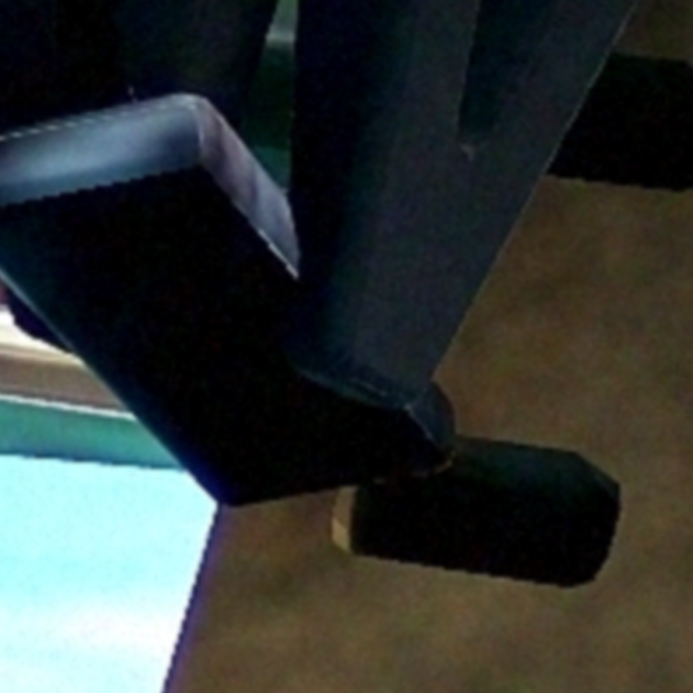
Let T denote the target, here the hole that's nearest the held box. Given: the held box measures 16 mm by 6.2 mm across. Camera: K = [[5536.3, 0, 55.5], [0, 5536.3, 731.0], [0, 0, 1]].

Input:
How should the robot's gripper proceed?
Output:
Twist the held box 19° clockwise, as seen from its tail end. Move the held box 7.5 mm to the right and 2.8 mm toward the bottom of the picture. Then push it straight in.

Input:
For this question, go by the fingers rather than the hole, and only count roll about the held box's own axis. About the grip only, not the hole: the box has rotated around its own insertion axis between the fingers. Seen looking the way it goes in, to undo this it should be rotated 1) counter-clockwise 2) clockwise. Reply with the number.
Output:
2

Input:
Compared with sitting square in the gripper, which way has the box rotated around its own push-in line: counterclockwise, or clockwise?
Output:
It has rotated counterclockwise, by 19 degrees.

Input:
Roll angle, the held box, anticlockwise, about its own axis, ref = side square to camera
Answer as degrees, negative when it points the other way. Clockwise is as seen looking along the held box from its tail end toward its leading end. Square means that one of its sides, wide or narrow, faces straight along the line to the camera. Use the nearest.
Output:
-35

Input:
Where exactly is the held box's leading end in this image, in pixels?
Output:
(339, 457)

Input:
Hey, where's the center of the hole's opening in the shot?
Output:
(477, 505)

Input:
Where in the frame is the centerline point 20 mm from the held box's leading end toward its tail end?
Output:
(229, 333)

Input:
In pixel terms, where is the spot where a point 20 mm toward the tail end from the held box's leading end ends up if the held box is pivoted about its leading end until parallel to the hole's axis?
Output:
(224, 330)

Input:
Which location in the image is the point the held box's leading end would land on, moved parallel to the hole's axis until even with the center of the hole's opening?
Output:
(361, 482)
